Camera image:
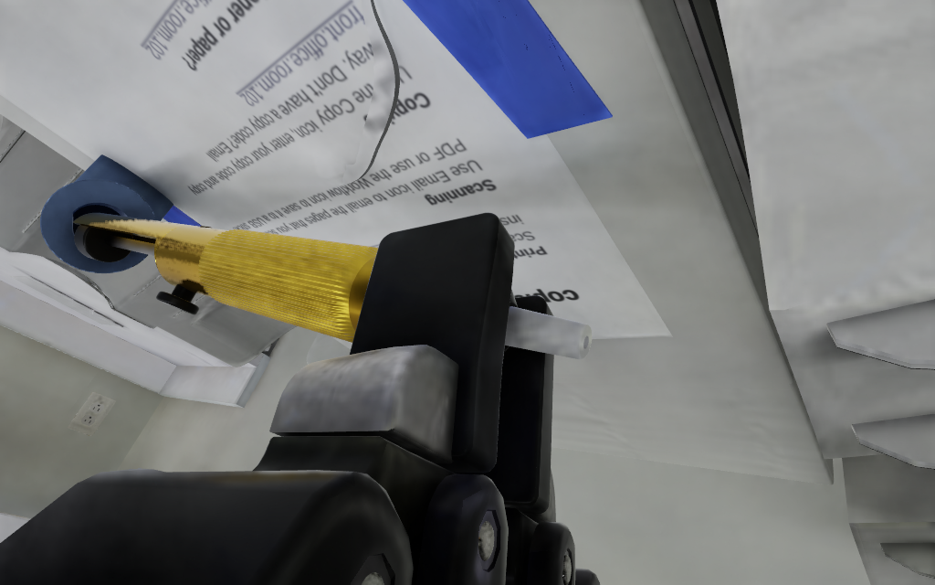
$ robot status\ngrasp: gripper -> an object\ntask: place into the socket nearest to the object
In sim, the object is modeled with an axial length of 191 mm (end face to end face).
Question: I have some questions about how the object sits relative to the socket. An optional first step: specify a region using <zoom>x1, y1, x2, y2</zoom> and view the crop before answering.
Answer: <zoom>0, 120, 180, 300</zoom>
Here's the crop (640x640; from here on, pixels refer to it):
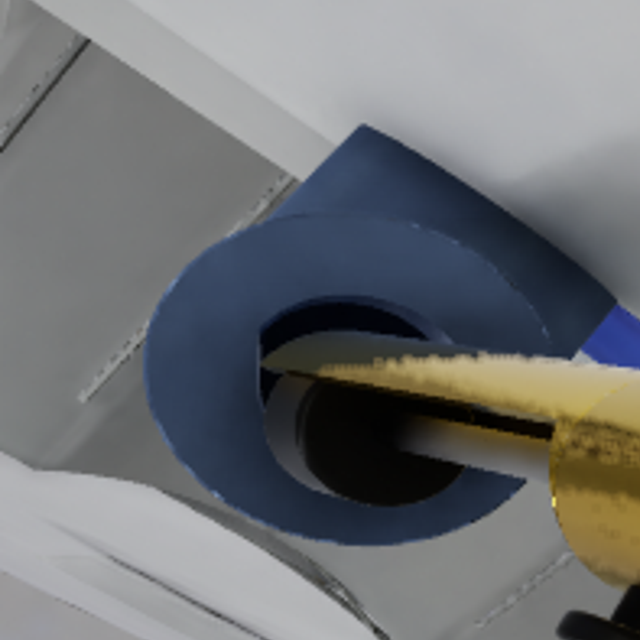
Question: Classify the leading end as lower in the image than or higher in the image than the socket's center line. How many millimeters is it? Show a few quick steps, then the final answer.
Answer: Leading end at x=354, y=412, socket at x=364, y=381
Gap along the axis ≈ 6.2 mm
Pushed straight in, it lands at x=353, y=410
Its miss has a component of 29.6 px toward the bottom of the picture
Scale that way ≈ 9.4 px/mm
Offset = 29.6 / 9.4 = 3.1 mm
Answer: Lower, 3.1 mm
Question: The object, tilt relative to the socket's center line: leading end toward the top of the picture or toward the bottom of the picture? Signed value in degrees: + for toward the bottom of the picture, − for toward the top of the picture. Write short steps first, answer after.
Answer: Leading end at x=354, y=412
50 mm back along its center line: x=572, y=457
If it were straight, that would be at x=375, y=424
The difference has a component of 38.8 px toward the bottom of the picture
At about 11.81 px/mm, that's 38.8 / 11.81 = 3.3 mm
Its back end leans asin(3.3 / 50) = 4° that way, so its leading end points toward the top of the picture
Answer: -4
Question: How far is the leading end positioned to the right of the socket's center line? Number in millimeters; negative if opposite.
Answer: -1.3
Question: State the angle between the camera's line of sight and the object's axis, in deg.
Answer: 18°
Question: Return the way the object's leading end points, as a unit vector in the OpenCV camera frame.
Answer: [-0.82, -0.15, 0.56]
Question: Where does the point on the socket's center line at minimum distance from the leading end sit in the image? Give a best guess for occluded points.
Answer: x=367, y=381
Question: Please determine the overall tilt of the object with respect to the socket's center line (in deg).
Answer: 16°
